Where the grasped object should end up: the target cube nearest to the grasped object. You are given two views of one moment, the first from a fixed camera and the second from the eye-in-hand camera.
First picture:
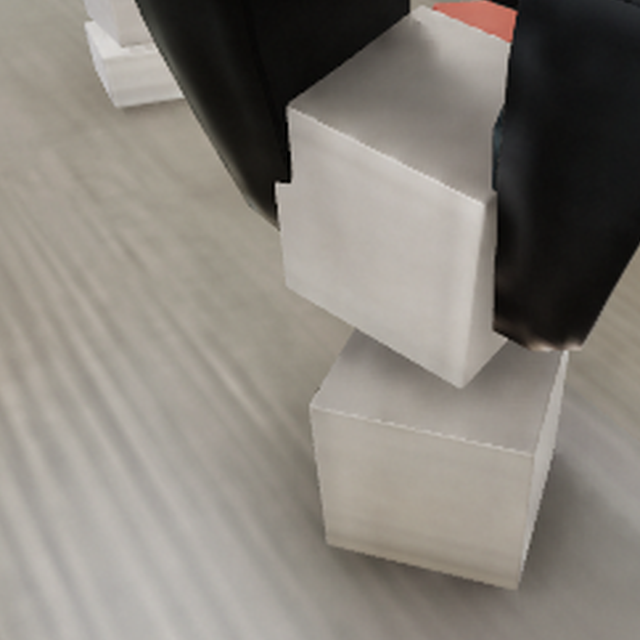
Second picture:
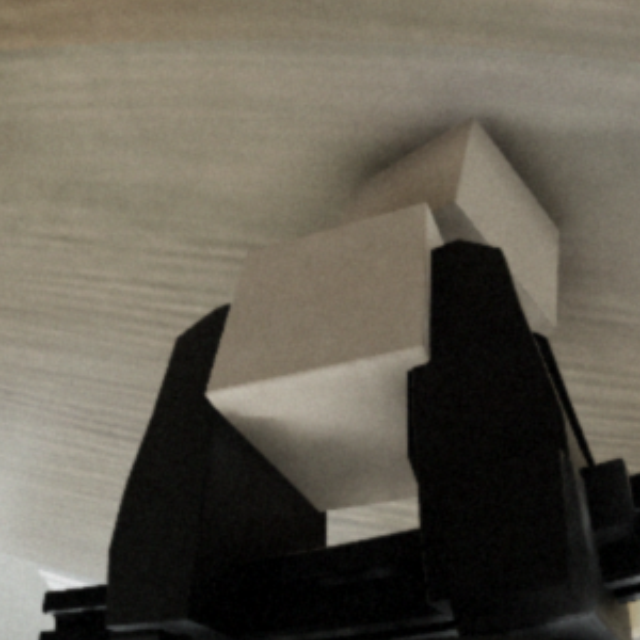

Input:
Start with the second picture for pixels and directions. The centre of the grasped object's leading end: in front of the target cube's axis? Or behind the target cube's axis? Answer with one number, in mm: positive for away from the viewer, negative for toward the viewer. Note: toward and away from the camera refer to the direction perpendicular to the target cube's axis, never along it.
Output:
-2

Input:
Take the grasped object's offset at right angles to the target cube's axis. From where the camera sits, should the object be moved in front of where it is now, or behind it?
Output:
behind

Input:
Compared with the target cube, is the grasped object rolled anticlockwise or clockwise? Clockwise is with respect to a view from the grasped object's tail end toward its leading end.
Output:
Clockwise

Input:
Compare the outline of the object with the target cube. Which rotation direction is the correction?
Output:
Counterclockwise

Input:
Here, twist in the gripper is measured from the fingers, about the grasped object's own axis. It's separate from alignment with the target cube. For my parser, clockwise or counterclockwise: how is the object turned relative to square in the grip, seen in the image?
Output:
clockwise

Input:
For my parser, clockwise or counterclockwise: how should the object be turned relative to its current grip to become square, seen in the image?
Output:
counterclockwise

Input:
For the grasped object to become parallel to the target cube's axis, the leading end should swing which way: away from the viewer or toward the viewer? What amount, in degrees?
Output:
Away, 0.5°

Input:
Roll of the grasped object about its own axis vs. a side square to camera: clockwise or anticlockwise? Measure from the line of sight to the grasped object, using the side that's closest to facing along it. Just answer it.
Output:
Anticlockwise

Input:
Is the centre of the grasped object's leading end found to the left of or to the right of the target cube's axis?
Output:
Left

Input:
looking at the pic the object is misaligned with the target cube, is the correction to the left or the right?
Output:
to the right

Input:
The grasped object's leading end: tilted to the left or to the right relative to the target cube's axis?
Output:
Left

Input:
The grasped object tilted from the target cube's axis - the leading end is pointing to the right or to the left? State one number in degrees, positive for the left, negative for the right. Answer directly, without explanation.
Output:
7.9
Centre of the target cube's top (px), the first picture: (451, 354)
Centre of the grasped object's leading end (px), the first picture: (435, 278)
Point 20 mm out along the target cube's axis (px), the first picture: (455, 224)
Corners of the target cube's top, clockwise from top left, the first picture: (384, 275), (575, 311), (535, 455), (306, 405)
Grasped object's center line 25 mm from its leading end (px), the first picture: (447, 117)
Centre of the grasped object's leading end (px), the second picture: (368, 296)
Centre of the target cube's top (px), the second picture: (435, 303)
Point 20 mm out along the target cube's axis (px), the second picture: (414, 393)
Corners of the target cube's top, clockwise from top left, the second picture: (312, 279), (455, 199), (557, 329), (418, 388)
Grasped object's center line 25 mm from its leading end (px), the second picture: (355, 423)
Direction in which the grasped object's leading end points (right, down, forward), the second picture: [0.07, -0.69, 0.72]
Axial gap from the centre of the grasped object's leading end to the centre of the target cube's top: 5 mm
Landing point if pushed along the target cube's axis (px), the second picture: (375, 277)
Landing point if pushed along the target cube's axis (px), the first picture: (435, 306)

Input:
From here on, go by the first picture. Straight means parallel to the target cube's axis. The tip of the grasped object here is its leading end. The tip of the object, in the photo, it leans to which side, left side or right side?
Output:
left

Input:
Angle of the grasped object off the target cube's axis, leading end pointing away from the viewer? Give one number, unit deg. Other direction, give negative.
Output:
7.4

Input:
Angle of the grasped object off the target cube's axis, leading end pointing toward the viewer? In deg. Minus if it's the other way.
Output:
-7.4
